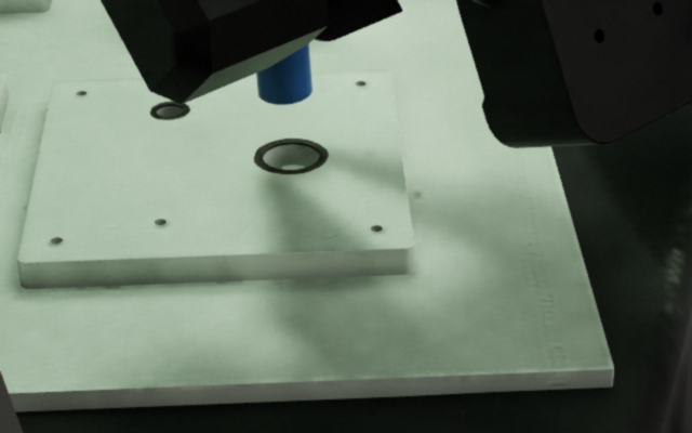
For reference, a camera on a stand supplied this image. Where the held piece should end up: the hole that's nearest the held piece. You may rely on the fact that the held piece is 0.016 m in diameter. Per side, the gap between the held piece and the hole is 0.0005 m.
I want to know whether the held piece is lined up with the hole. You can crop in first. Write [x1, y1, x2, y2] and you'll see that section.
[190, 0, 390, 200]
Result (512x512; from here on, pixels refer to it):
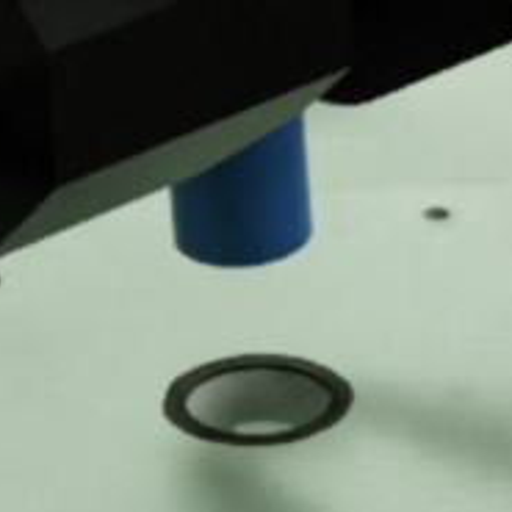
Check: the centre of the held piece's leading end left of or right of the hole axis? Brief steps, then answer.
Bottom at (243, 238), hole at (258, 398)
Gap along the axis ≈ 23.4 mm
Pushed straight in, it lands at (250, 416)
Its miss has a component of 8.7 px left
Scale that way ≈ 8.52 px/mm
Offset = 8.7 / 8.52 = 1.0 mm
Answer: left
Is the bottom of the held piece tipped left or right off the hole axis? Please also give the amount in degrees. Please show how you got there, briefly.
Bottom at (243, 238)
10 mm back along its center line: (236, 159)
If it were straight, that would be at (240, 159)
The difference has a component of 3.8 px left
At about 8.82 px/mm, that's 3.8 / 8.82 = 0.4 mm
Its upper end leans asin(0.4 / 10) = 2° that way, so its bottom points right
Answer: right, 2 degrees
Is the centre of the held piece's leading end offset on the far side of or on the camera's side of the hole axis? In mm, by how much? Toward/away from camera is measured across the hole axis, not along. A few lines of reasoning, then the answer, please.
Bottom at (243, 238), hole at (258, 398)
Gap along the axis ≈ 23.4 mm
Pushed straight in, it lands at (250, 416)
Its miss has a component of 17.8 px towards the camera
Scale that way ≈ 4.16 px/mm
Offset = 17.8 / 4.16 = 4.3 mm
Answer: camera's side, 4.3 mm
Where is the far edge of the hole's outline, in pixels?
(257, 363)
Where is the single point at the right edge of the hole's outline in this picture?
(331, 395)
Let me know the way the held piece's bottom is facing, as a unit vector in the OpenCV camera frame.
[0.06, 0.86, 0.50]
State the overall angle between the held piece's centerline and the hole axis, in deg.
3 degrees
